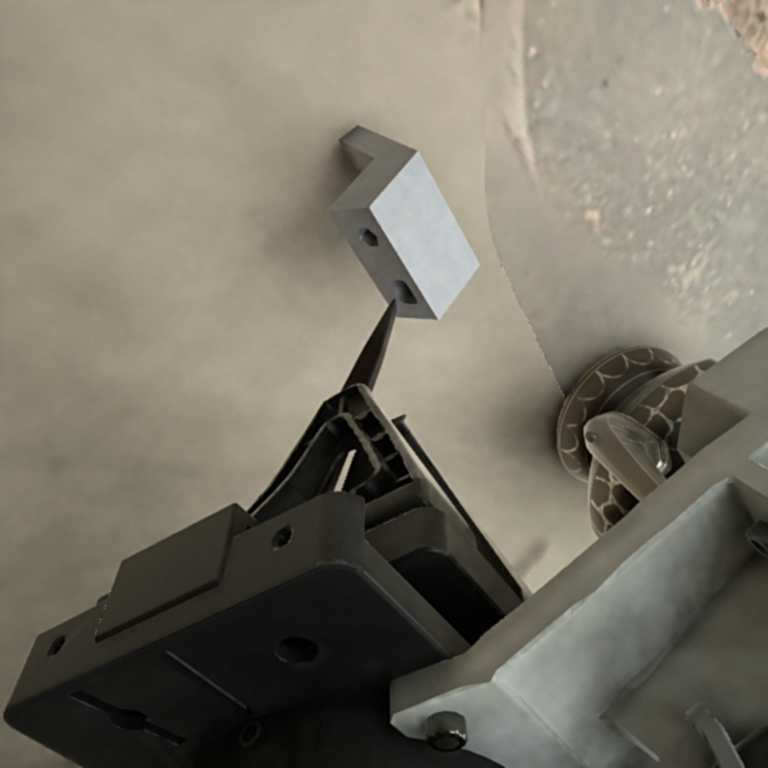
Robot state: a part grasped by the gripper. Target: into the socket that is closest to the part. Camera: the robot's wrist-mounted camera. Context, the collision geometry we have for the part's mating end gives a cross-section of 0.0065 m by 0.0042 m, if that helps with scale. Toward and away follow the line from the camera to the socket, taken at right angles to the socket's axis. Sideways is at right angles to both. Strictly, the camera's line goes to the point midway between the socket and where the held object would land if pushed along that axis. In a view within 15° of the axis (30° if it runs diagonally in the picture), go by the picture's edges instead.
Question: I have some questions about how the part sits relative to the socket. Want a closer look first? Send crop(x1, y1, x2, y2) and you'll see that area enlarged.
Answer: crop(360, 250, 490, 380)
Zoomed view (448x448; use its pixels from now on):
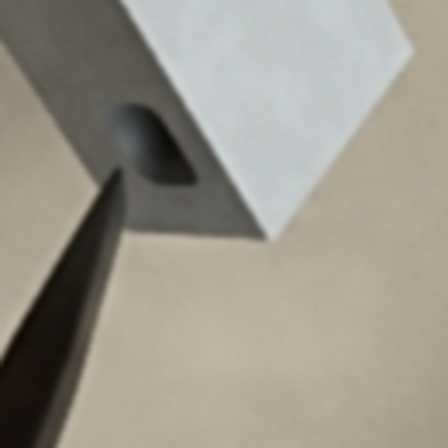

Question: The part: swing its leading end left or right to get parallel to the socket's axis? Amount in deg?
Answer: Right, 11 deg

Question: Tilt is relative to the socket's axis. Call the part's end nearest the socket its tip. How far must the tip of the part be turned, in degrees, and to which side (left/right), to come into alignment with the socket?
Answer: 11 degrees, right

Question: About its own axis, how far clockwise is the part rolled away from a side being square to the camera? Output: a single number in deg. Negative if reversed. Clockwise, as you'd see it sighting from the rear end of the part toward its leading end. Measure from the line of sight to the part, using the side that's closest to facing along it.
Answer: -23

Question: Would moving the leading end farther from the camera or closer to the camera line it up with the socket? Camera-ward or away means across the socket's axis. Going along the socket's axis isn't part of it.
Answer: Closer

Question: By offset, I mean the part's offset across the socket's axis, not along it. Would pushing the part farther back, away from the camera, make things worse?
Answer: Yes

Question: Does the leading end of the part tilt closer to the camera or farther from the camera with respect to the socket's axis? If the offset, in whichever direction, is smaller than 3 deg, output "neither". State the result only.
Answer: Farther

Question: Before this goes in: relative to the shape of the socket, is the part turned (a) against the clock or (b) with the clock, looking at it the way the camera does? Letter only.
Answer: b

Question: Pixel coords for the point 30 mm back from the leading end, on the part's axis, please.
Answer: (14, 432)

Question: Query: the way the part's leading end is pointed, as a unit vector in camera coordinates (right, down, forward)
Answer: [0.31, -0.75, 0.59]

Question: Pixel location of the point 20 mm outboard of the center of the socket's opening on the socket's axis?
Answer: (26, 301)

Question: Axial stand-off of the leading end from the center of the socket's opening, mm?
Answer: 3.6 mm

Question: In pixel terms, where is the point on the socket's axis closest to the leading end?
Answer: (127, 172)

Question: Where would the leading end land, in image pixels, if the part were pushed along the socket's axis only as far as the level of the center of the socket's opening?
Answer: (143, 160)
